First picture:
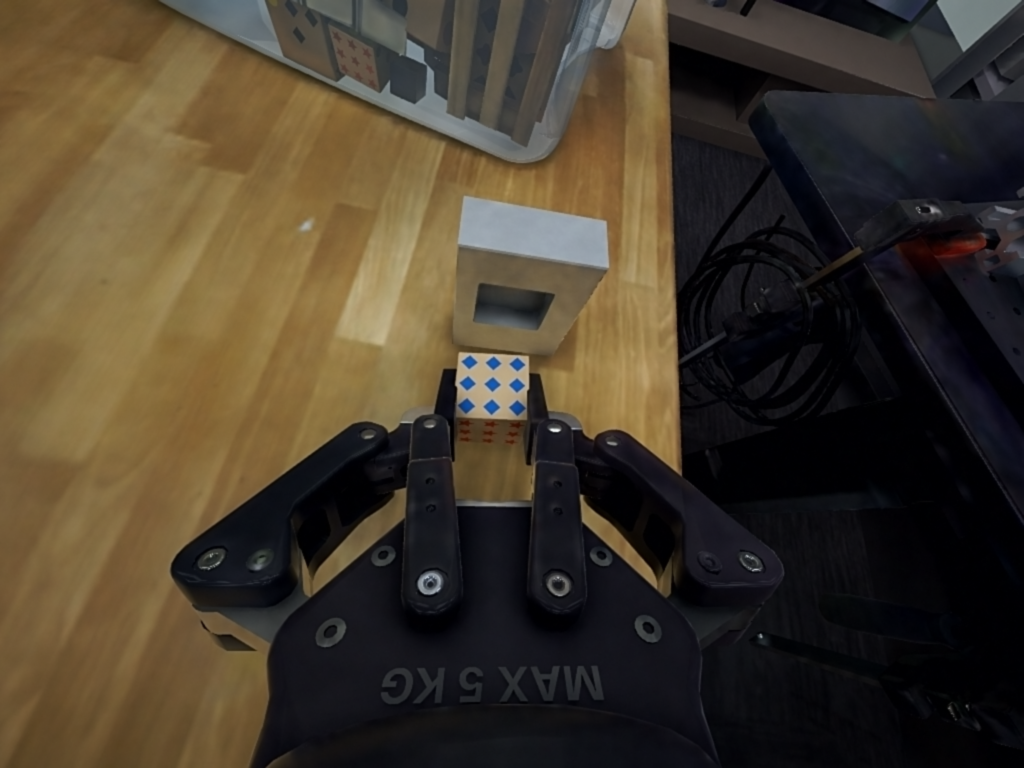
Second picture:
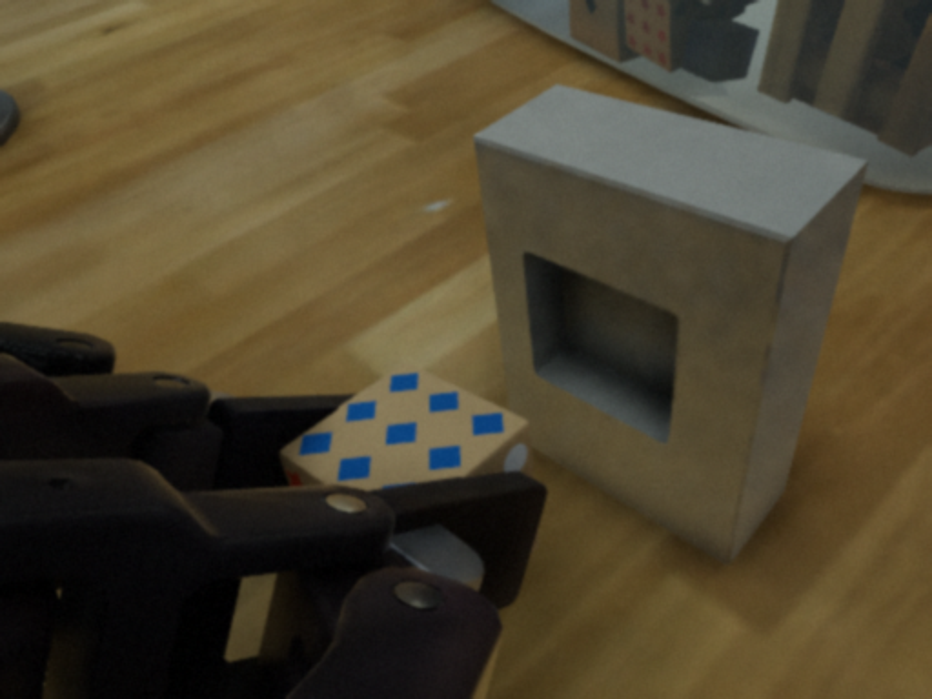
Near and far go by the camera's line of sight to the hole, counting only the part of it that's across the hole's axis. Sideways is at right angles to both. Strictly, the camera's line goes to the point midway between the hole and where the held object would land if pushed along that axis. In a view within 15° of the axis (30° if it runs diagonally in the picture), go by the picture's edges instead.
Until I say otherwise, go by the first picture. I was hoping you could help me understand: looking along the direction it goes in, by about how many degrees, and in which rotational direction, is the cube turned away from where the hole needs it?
5.3° counterclockwise

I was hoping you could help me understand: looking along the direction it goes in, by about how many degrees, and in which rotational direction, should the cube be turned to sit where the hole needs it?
5.3° clockwise

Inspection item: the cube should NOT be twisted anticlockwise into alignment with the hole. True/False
True

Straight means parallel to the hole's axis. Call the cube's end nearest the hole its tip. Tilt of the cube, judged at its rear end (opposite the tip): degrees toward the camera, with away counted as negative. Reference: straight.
6.2°

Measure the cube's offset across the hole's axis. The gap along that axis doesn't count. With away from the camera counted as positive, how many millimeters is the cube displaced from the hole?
6.2 mm

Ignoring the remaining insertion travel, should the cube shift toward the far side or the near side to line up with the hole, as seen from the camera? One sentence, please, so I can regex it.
It should shift toward the near side.

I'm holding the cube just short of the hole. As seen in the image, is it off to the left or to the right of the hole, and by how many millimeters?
To the left, 6.7 mm

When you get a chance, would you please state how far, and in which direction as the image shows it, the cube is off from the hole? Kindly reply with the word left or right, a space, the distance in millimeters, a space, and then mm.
left 6.7 mm

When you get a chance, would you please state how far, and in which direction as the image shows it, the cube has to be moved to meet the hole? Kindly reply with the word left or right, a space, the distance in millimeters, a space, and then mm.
right 6.7 mm
